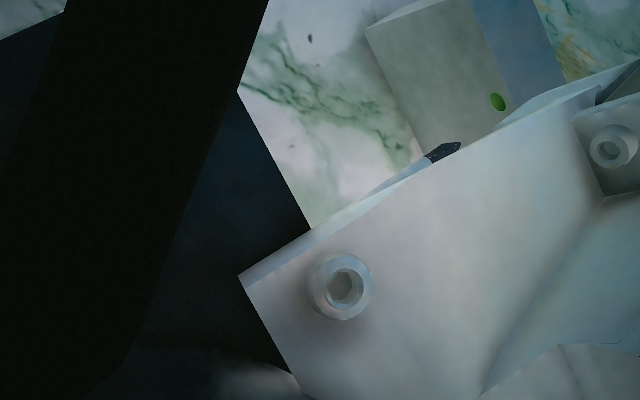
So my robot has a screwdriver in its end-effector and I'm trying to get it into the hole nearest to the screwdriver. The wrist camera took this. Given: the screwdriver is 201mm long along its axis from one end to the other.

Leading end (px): (460, 143)
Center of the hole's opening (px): (497, 102)
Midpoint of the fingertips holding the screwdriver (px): (128, 361)
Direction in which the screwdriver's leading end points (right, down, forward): [0.76, -0.48, 0.43]

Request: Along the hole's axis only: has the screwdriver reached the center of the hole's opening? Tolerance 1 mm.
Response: No
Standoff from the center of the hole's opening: 20 mm
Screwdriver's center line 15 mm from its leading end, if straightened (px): (423, 168)
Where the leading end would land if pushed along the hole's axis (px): (505, 112)
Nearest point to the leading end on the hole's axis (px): (451, 133)

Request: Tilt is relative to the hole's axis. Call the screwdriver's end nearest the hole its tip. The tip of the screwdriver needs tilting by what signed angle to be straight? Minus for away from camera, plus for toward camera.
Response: +10.4°

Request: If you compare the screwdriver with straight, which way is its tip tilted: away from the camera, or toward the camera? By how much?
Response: Away from the camera, 10.4 degrees

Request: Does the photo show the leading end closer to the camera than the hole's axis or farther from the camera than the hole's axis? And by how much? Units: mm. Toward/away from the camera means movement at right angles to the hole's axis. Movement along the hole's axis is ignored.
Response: Closer, 1 mm
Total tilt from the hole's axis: 10.5 degrees
